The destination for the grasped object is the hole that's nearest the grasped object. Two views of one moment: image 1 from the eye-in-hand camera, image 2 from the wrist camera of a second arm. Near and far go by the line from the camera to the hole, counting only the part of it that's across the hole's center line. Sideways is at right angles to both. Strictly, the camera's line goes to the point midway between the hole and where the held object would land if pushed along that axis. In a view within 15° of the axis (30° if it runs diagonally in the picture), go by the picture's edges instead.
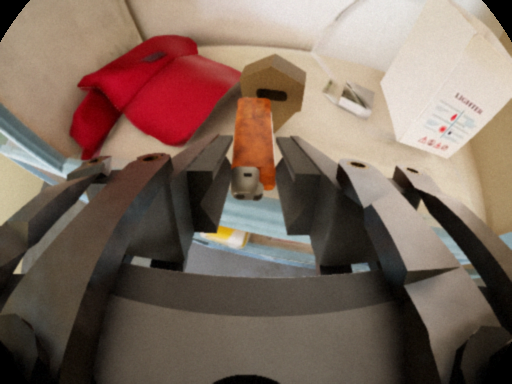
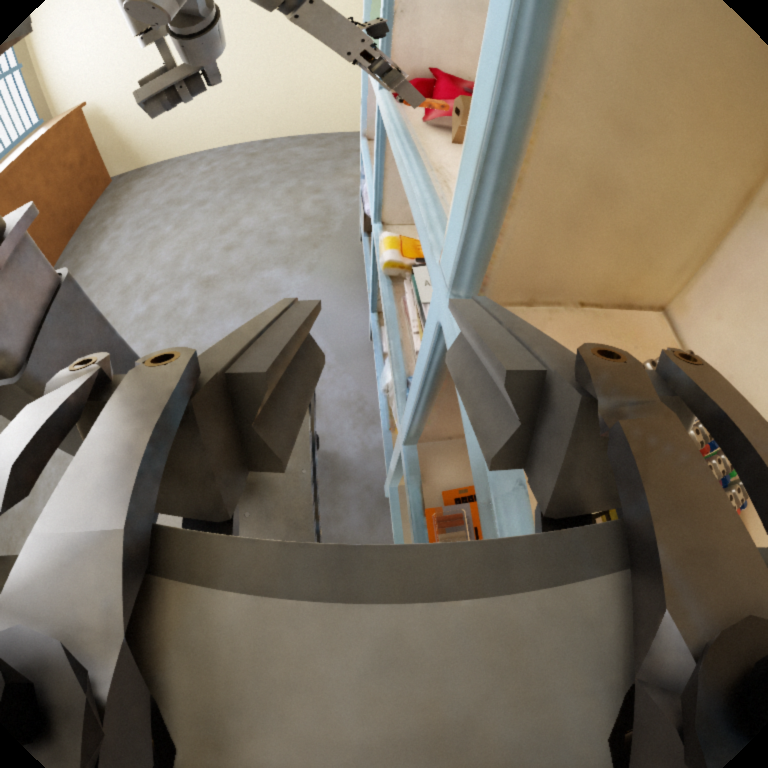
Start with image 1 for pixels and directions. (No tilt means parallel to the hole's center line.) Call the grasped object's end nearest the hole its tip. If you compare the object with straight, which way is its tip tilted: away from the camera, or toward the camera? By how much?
Away from the camera, 10 degrees

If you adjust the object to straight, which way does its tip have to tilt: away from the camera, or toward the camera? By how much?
Toward the camera, 10 degrees

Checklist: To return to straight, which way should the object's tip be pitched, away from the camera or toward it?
The tip should be pitched 10° toward the camera.

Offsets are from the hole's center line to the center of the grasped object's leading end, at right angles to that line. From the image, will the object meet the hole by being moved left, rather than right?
No

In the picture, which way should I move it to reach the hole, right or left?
right

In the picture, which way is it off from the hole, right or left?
left

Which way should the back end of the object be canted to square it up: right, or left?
It should be canted left.

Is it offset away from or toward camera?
Toward

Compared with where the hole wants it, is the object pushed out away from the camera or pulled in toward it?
Pulled in

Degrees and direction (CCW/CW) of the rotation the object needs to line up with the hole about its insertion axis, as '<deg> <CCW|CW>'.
5 CCW
